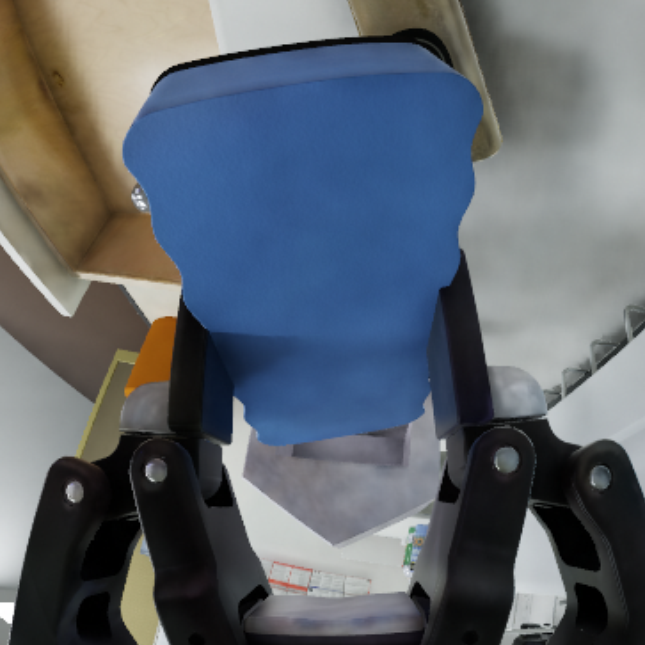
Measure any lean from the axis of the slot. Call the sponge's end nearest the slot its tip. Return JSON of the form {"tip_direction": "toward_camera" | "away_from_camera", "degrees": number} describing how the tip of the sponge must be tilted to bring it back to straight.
{"tip_direction": "away_from_camera", "degrees": 7}
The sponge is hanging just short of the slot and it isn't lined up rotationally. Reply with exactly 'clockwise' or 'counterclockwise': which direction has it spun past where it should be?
counterclockwise
